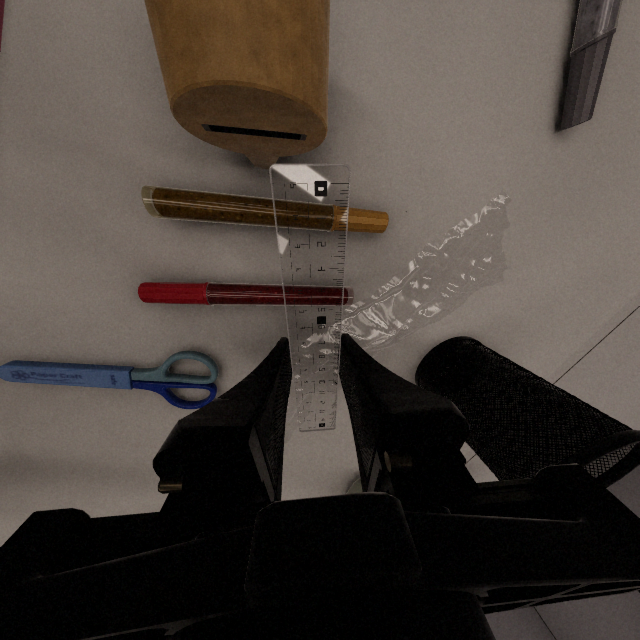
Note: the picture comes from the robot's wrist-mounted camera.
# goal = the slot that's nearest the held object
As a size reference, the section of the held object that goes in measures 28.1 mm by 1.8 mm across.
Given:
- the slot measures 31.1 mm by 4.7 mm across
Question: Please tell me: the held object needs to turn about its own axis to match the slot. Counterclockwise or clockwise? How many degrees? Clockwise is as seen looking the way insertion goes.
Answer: Clockwise, 7 deg
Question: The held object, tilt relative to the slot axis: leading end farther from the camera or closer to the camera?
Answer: Closer
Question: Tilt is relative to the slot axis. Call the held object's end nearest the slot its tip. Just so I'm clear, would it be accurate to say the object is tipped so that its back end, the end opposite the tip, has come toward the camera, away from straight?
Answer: No
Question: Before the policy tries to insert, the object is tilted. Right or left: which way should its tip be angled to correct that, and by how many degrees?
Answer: Right, 2 degrees
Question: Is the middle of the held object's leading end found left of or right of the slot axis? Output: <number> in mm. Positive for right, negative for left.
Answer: 18
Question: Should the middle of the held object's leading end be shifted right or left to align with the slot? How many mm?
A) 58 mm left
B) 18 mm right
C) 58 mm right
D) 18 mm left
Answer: D
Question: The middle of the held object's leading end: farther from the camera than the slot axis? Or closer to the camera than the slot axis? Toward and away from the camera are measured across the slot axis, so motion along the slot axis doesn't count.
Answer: Closer
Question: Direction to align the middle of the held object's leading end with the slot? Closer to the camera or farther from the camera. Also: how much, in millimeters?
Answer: Farther, 11 mm
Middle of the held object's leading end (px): (310, 163)
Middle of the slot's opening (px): (257, 132)
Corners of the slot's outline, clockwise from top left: (207, 124), (301, 134), (300, 139), (211, 131)
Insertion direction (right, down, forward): [0.01, -0.90, -0.43]
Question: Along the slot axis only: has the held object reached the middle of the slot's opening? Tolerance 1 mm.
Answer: No
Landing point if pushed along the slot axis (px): (309, 121)
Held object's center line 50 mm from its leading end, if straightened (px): (311, 302)
